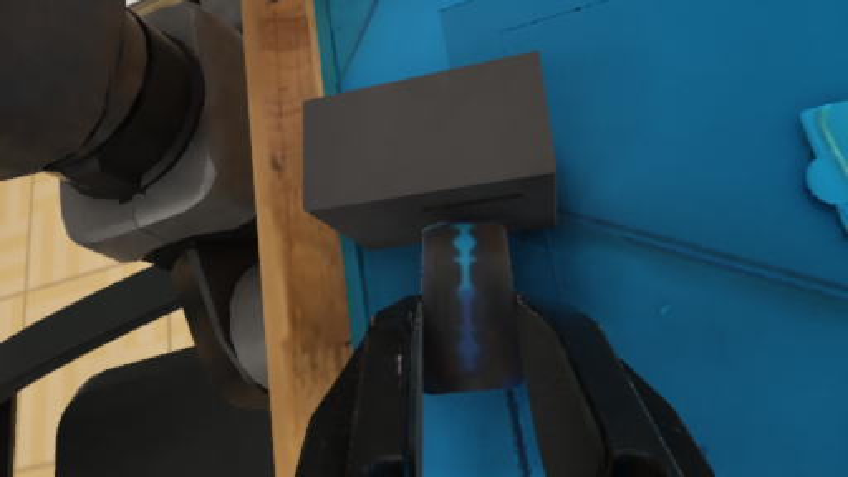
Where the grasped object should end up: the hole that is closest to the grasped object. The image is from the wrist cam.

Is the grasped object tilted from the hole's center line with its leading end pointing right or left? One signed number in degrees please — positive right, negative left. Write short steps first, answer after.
Leading end at (464,222)
30 mm back along its center line: (468,342)
If it were straight, that would be at (475,345)
The difference has a component of 6.6 px left
At about 4.43 px/mm, that's 6.6 / 4.43 = 1.5 mm
Its tail end leans asin(1.5 / 30) = 3° that way, so its leading end points right
Answer: 3
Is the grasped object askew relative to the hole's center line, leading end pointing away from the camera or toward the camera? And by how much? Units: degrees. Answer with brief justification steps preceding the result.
If it were straight, the grasped object would be seen about 72° from end-on
It's seen about 63° from end-on
Its tail end leans 72 - 63 = 9° toward the camera, so its leading end points away from the camera
Answer: away, 9 degrees
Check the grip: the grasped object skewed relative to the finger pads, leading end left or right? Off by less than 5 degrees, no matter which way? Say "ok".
ok
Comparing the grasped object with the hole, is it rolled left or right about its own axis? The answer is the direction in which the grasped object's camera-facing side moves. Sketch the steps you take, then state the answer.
Across its leading end, its midline runs from (425,222) to (503,221)
Matched to the hole, that would run from (426,226) to (503,217)
So it's rolled about 14° right
Answer: right
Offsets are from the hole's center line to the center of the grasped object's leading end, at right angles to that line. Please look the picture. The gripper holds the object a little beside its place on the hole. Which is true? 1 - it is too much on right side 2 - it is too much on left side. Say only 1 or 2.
2
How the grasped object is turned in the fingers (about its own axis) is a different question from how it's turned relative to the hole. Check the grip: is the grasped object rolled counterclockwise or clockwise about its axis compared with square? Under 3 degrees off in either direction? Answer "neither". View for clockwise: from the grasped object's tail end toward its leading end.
neither
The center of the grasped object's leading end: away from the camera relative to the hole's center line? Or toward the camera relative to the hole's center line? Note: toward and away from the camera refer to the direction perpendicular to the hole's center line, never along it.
away
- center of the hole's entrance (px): (471,202)
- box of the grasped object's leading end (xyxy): [425, 220, 503, 223]
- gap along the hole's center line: 3.1 mm
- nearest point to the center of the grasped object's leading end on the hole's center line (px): (472,214)
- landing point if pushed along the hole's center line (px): (463,210)
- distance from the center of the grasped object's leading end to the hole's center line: 5.4 mm
